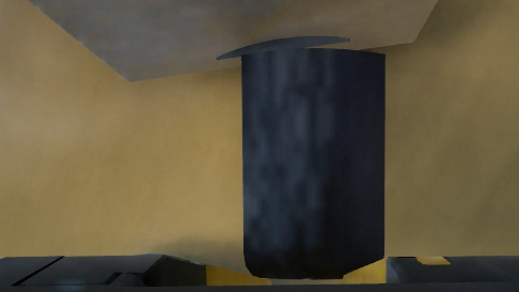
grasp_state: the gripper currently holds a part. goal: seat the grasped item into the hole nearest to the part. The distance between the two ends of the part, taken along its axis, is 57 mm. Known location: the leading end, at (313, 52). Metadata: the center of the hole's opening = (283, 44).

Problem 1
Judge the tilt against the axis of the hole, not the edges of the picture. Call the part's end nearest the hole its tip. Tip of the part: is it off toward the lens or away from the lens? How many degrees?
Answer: Toward the lens, 7°
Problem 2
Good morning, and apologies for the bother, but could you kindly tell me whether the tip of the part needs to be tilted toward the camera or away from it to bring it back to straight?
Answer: Away
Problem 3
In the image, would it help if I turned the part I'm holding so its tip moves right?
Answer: No
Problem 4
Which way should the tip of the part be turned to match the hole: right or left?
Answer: Left
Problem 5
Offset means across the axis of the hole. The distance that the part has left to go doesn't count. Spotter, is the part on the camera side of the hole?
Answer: Yes
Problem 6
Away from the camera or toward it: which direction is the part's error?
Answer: Toward the camera.
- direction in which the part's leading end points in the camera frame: [0.00, -1.00, -0.05]
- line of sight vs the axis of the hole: 64 degrees
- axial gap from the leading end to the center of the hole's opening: 5.6 mm
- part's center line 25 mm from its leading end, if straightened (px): (328, 150)
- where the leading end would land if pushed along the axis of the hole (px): (310, 30)
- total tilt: 11 degrees
